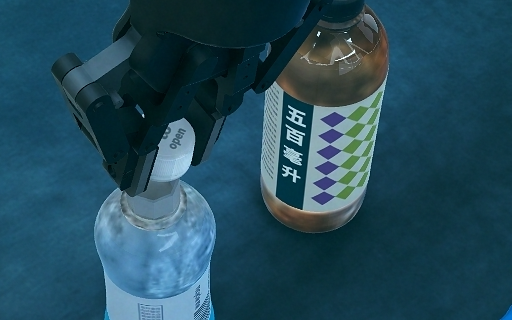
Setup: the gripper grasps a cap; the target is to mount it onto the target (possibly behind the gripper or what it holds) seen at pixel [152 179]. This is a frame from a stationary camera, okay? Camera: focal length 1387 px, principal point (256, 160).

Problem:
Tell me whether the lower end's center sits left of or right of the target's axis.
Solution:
Right
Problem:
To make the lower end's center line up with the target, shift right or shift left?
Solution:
Left
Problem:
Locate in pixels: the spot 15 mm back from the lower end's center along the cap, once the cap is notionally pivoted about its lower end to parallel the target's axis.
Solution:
(157, 136)
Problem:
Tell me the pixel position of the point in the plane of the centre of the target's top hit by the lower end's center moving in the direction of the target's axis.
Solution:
(158, 173)
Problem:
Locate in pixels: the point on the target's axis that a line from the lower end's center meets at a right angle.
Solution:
(151, 161)
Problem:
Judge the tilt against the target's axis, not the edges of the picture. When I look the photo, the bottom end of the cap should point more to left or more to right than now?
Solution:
right
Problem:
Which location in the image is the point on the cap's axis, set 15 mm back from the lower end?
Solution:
(163, 135)
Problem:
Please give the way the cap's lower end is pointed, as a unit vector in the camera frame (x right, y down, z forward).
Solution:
[-0.23, 0.60, 0.77]
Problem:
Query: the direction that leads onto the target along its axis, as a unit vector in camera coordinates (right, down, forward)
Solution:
[-0.03, 0.58, 0.81]
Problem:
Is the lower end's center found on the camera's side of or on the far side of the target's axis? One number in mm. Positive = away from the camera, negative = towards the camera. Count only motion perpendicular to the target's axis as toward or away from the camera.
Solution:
3.6
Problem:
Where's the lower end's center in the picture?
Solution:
(158, 155)
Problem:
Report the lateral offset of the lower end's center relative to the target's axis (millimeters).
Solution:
4.8 mm
